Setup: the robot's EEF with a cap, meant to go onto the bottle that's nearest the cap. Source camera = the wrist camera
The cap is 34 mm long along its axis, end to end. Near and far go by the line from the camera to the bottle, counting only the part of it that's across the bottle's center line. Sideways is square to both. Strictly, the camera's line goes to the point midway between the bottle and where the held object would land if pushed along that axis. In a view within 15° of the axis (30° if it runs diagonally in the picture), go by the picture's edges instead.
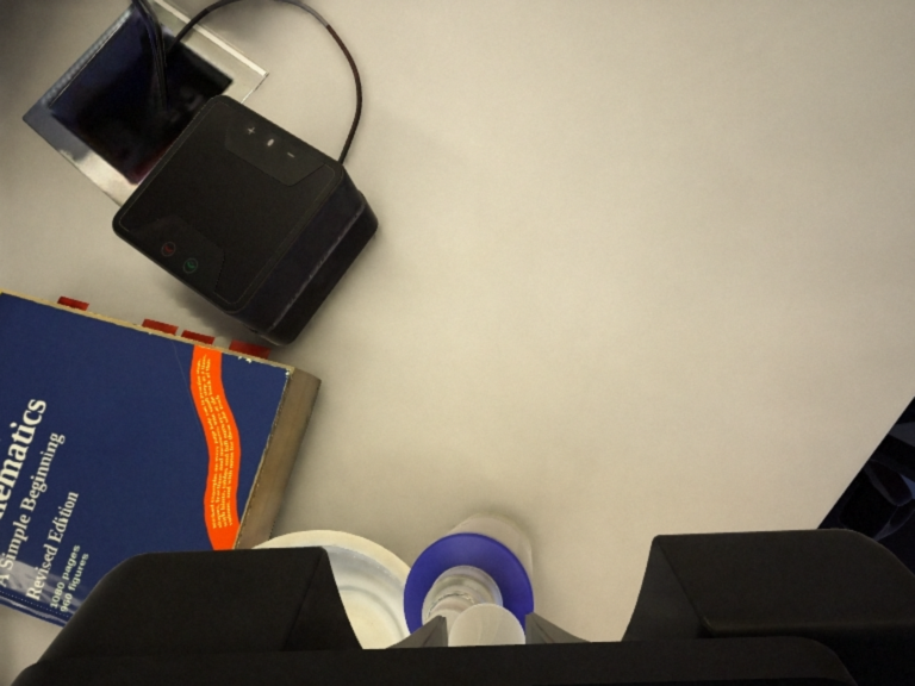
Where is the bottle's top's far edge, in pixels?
(437, 670)

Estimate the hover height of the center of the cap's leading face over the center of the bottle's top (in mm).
3 mm

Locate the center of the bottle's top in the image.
(448, 640)

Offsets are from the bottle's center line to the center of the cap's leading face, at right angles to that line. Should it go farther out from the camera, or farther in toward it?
Farther out from the camera, 5 mm.

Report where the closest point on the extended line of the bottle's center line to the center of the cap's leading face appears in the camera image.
(446, 643)

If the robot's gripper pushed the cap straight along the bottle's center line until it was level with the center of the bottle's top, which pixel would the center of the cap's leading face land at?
(487, 640)

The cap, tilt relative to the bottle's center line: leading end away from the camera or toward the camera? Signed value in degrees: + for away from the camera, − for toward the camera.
-4.2

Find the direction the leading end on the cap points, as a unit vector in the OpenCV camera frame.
[0.04, 0.13, 0.99]

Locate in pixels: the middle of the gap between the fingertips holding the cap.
(483, 628)

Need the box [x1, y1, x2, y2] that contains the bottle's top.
[419, 608, 476, 673]

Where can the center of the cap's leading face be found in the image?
(487, 643)

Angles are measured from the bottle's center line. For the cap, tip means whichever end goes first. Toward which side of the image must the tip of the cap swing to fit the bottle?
Right
